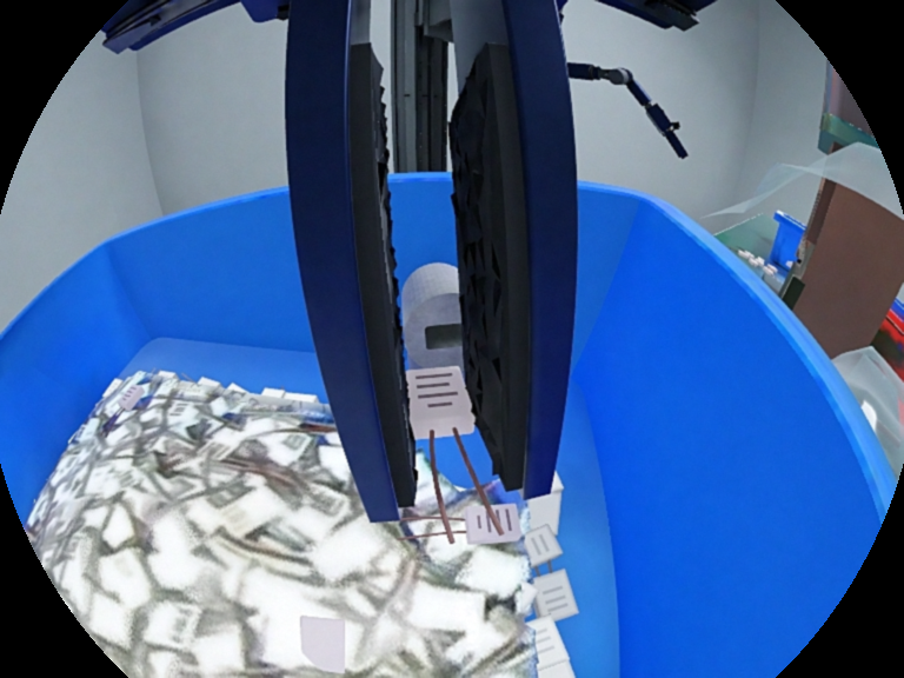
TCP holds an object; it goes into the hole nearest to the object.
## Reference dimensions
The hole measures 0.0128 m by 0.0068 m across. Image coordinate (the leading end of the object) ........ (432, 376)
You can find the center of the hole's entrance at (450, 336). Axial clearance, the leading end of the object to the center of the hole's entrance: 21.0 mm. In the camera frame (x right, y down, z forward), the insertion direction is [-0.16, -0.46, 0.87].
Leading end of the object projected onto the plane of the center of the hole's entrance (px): (423, 329)
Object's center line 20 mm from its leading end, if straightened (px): (447, 452)
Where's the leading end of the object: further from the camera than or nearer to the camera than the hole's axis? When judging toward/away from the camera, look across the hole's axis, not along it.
Nearer
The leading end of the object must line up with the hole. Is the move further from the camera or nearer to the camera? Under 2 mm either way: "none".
Further
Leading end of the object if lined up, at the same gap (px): (466, 383)
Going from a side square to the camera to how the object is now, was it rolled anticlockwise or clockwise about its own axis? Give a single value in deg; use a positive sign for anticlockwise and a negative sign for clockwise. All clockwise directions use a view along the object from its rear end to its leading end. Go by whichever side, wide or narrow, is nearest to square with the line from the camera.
-7
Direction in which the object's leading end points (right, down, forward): [-0.16, -0.48, 0.86]
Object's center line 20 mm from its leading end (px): (448, 453)
